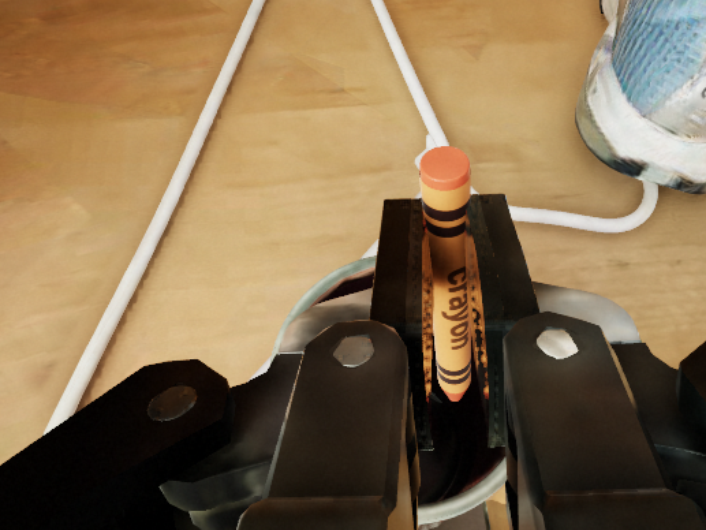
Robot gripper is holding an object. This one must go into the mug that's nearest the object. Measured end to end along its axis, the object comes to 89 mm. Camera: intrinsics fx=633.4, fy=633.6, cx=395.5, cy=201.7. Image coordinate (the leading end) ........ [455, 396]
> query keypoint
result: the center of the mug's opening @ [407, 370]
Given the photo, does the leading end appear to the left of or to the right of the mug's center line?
Right

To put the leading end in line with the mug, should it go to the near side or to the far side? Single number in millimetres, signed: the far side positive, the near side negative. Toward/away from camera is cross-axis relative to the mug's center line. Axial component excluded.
2

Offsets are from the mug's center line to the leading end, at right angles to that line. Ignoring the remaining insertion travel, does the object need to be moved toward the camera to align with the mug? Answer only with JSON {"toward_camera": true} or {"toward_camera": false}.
{"toward_camera": false}

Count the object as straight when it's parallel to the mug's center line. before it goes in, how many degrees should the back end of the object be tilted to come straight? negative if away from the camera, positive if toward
+2°

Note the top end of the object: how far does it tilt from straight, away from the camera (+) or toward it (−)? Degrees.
2°

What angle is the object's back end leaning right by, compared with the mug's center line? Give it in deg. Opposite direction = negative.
-10

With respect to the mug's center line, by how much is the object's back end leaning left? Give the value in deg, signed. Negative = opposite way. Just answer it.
10
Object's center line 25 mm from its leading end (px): [453, 352]
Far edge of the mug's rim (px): [444, 268]
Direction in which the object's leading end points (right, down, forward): [0.09, 0.64, 0.76]
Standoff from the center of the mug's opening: 1 mm
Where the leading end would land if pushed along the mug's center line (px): [454, 397]
